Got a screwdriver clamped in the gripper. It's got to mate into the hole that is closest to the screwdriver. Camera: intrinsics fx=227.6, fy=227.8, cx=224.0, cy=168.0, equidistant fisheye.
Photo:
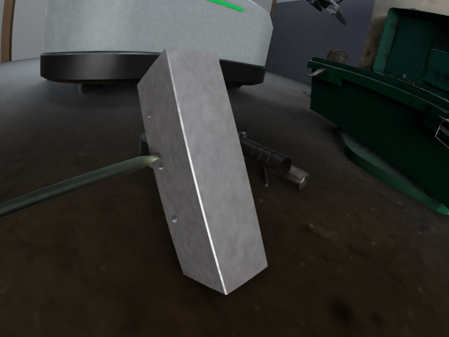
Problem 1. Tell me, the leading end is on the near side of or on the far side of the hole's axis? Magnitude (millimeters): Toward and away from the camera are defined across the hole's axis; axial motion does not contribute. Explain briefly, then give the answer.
Leading end at [158, 157], hole at [160, 163]
Gap along the axis ≈ 2.8 mm
Pushed straight in, it lands at [163, 156]
Its miss has a component of 4.5 px to the near side
Scale that way ≈ 0.83 px/mm
Offset = 4.5 / 0.83 = 5.4 mm
Final answer: Near side, 5.4 mm

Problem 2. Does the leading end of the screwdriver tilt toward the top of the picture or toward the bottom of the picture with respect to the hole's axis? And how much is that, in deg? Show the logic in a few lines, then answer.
Leading end at [158, 157]
50 mm back along its center line: [58, 189]
If it were straight, that would be at [53, 179]
The difference has a component of 10.9 px toward the bottom of the picture
At about 2.38 px/mm, that's 10.9 / 2.38 = 4.6 mm
Its back end leans asin(4.6 / 50) = 5° that way, so its leading end points toward the top of the picture
Final answer: Up, 5 deg

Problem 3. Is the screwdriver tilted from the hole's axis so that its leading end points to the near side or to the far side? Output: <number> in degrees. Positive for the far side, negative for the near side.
-8

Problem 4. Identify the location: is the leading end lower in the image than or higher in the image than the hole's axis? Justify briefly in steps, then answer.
Leading end at [158, 157], hole at [160, 163]
Gap along the axis ≈ 2.8 mm
Pushed straight in, it lands at [163, 156]
Its miss has a component of 6.6 px toward the top of the picture
Scale that way ≈ 2.01 px/mm
Offset = 6.6 / 2.01 = 3.3 mm
Final answer: Higher

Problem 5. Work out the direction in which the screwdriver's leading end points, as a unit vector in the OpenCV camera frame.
[0.81, -0.29, 0.51]

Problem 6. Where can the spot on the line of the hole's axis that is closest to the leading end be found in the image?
[155, 164]
